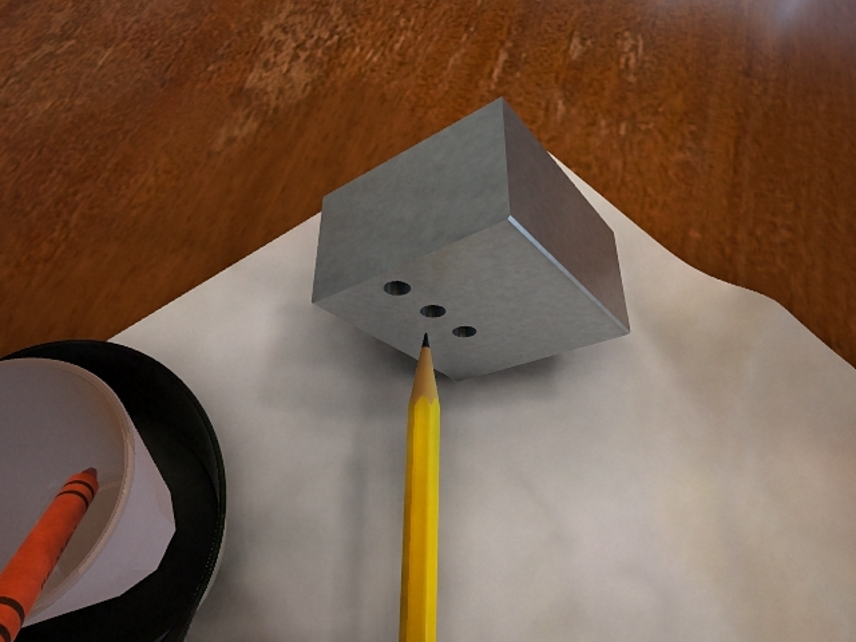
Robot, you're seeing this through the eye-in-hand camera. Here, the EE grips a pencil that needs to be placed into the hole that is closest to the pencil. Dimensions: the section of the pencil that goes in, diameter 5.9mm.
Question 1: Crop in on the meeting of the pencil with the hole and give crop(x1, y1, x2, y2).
crop(360, 250, 540, 430)
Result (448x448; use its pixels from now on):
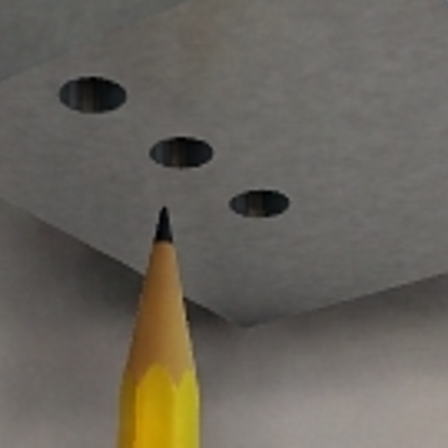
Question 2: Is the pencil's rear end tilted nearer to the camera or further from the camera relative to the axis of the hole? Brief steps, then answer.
If it were straight, the pencil would be seen about 63° from end-on
It's seen about 67° from end-on
Its rear end leans 67 - 63 = 4° further from the camera, so its leading end points nearer to the camera
So: Further
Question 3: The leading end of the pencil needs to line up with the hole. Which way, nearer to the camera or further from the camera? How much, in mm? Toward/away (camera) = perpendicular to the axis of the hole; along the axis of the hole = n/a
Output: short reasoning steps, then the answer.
Leading end at (164, 206), hole at (181, 153)
Gap along the axis ≈ 6.3 mm
Pushed straight in, it lands at (164, 152)
Its miss has a component of 1.0 px nearer to the camera
Scale that way ≈ 4.66 px/mm
Offset = 1.0 / 4.66 = 0.2 mm
So: 0.2 mm further
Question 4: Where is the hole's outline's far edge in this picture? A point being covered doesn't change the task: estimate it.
(181, 169)
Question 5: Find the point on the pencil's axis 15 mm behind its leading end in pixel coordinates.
(160, 346)
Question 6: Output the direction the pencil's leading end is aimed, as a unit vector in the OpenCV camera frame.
[0.03, -0.91, 0.41]
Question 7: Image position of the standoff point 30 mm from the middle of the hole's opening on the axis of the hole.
(180, 428)
